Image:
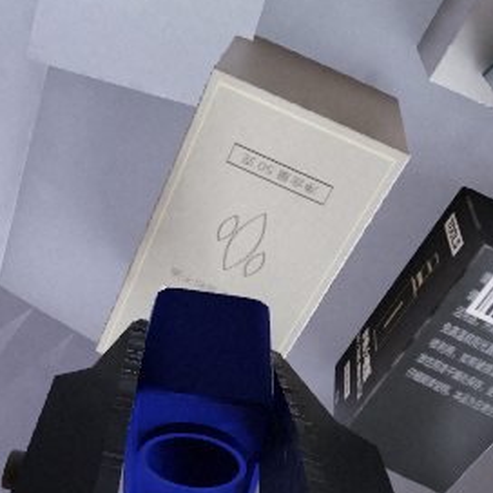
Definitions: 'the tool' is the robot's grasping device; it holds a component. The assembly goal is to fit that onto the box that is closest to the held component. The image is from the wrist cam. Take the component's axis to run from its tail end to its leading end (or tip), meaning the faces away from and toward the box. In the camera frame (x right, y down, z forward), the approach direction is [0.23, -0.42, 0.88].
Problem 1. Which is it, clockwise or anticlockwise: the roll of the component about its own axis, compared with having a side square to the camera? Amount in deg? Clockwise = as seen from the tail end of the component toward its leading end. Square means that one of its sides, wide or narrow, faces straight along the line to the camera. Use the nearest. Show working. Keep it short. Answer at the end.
Across its leading end, its midline runs from (149, 352) to (258, 368)
Square to the camera, that would run from (149, 353) to (258, 368)
So it's rolled about 1° clockwise
Final answer: 1 degree clockwise
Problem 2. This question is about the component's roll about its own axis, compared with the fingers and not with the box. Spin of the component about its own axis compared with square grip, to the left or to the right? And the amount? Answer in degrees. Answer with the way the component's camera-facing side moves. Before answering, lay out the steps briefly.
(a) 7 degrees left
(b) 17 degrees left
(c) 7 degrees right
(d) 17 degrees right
Across its leading end, its midline runs from (149, 352) to (258, 368)
Square in the fingers, that would run from (150, 348) to (256, 373)
So it's rolled about 7° to the left
Final answer: a
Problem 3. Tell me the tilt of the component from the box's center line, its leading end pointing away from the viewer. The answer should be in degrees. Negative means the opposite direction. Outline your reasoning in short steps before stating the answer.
If it were straight, the component would be seen about 41° from end-on
It's seen about 53° from end-on
Its tail end leans 53 - 41 = 12° away from the viewer, so its leading end points toward the viewer
Final answer: -12
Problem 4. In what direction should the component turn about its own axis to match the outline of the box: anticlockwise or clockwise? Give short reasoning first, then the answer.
Across its leading end, its midline runs from (149, 352) to (258, 368)
Matched to the box, that would run from (152, 344) to (254, 377)
So it's rolled about 15° anticlockwise
Final answer: Clockwise
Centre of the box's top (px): (231, 267)
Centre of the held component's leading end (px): (203, 360)
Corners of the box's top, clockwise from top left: (215, 68), (413, 159), (244, 422), (93, 350)
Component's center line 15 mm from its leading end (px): (196, 423)
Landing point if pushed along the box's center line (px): (231, 268)
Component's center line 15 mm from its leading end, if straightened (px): (189, 411)
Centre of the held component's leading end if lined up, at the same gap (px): (204, 360)
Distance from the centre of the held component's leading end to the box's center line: 0.3 mm
